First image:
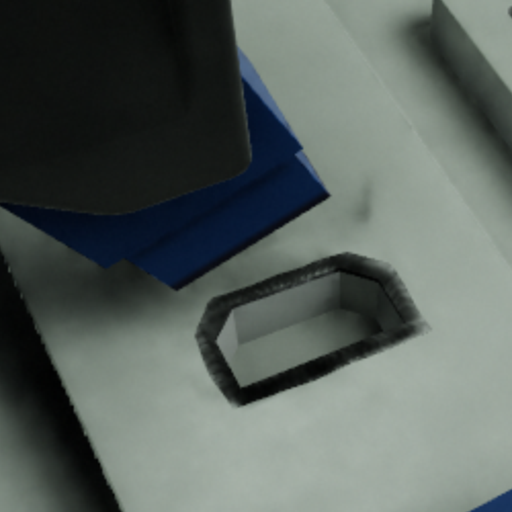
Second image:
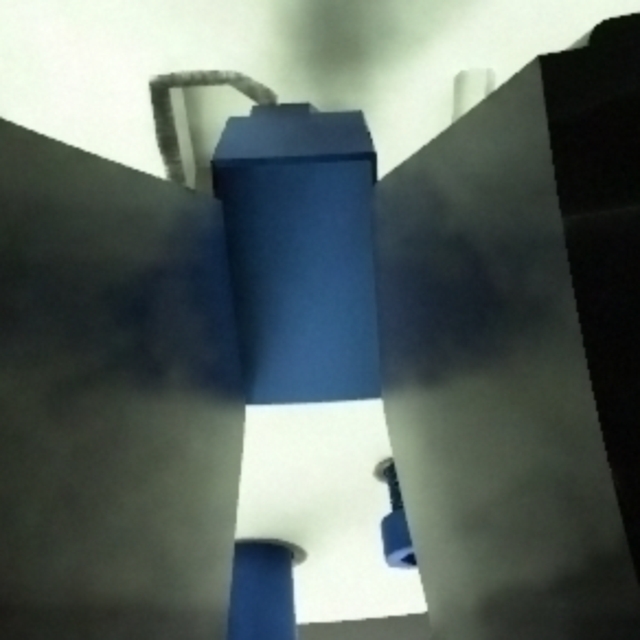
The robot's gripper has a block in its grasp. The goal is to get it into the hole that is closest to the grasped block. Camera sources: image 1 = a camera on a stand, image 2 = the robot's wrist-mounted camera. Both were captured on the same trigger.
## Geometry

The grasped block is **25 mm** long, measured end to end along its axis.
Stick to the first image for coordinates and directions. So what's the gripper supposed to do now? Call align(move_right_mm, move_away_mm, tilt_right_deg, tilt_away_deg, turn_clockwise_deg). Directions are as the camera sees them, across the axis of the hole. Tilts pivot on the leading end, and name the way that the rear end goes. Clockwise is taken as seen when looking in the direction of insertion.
align(6.2, -7.2, 23, 10, 0)
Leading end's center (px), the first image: [236, 210]
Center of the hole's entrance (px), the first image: [307, 319]
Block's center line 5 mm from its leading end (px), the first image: [210, 188]
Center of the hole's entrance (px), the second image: [223, 153]
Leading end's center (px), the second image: [302, 189]
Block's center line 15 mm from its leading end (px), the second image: [302, 242]
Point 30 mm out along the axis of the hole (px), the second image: [214, 368]
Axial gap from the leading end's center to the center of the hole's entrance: 11 mm
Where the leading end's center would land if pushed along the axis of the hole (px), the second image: [298, 125]
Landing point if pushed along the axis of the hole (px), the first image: [244, 270]
